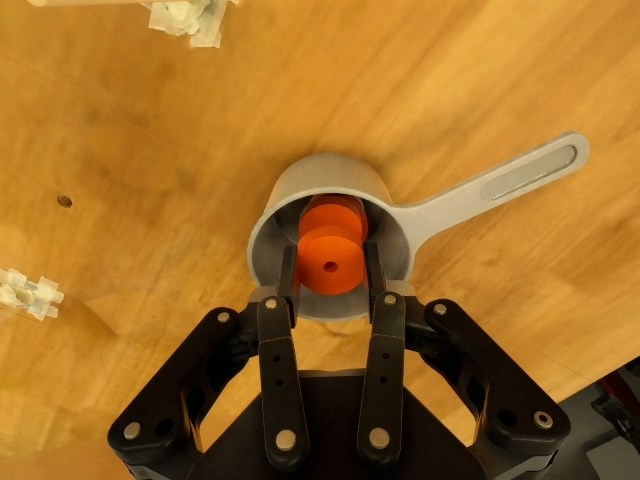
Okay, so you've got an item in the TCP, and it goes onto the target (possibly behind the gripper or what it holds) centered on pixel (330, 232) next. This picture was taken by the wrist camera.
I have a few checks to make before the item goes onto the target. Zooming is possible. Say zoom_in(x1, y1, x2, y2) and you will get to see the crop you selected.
zoom_in(270, 160, 410, 300)
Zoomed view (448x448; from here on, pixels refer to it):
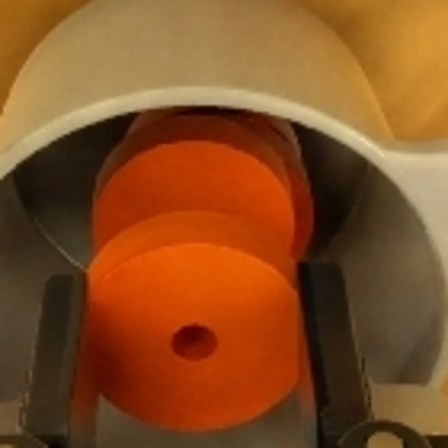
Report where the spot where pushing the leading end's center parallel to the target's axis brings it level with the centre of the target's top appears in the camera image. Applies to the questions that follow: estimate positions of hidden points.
(191, 222)
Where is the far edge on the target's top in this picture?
(194, 313)
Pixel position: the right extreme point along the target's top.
(296, 228)
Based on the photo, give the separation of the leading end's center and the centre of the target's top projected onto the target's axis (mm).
25 mm
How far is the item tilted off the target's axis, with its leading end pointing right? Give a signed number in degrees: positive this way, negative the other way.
-0.1
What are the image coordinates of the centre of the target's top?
(193, 230)
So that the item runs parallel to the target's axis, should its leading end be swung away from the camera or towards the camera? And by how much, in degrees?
Towards, 0.4 degrees
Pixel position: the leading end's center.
(193, 305)
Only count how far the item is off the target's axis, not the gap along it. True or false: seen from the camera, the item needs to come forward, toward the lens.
False
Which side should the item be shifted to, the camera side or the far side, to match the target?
The far side, 2 mm.
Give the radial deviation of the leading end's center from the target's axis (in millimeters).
2 mm
